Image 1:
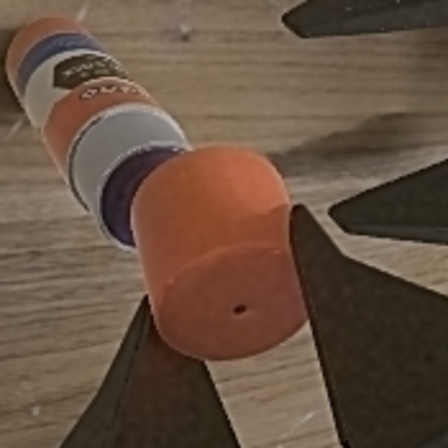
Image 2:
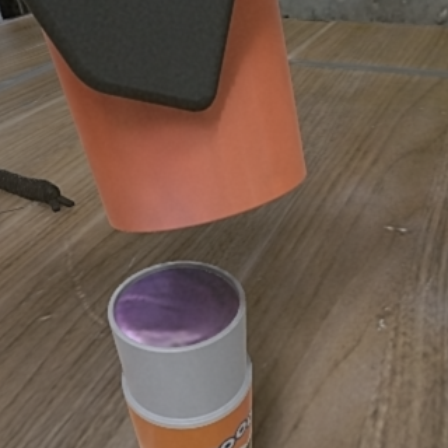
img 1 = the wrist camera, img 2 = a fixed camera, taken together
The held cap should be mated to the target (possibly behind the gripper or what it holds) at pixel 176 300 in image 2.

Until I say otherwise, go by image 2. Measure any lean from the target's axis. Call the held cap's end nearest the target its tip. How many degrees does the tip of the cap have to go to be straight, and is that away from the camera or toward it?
15°, away from the camera
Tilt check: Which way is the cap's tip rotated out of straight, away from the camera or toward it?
The tip is rotated 15° toward the camera.
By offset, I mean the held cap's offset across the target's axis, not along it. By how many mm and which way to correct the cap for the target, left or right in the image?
6.4 mm left
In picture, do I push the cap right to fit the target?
No
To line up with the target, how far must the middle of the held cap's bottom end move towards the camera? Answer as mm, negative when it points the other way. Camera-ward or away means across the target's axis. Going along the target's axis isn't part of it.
-5.8
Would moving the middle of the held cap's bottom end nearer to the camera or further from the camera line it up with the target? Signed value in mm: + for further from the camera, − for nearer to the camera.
+5.8
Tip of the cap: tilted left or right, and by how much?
Right by 10°
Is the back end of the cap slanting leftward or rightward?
It slants leftward.
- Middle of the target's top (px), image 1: (156, 199)
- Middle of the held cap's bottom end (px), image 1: (208, 207)
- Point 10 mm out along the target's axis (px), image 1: (173, 221)
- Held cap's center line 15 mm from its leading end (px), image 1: (226, 267)
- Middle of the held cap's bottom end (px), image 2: (206, 194)
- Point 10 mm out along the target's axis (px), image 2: (170, 254)
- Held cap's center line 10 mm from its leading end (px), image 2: (186, 116)
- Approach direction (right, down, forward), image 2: [0.03, 0.73, 0.68]
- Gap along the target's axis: 23.2 mm
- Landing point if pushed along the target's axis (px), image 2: (215, 318)
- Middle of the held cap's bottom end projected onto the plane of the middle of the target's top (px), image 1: (165, 159)
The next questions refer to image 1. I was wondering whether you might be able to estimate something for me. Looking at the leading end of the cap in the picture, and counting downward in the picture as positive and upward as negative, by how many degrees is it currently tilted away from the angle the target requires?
-16°
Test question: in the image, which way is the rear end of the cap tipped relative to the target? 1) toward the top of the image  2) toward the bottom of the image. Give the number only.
2
